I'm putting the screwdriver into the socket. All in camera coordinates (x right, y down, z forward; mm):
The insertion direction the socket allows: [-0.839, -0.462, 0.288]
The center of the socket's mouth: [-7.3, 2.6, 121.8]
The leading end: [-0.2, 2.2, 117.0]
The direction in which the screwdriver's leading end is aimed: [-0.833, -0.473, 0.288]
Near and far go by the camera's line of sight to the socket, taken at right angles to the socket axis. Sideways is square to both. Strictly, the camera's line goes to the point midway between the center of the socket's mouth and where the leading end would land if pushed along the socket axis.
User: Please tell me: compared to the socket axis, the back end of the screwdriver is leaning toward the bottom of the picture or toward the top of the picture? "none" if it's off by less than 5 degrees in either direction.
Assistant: none
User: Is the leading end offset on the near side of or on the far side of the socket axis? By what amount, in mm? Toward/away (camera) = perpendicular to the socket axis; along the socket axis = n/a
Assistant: near side, 3.0 mm
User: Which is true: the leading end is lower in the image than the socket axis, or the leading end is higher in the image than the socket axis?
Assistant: higher
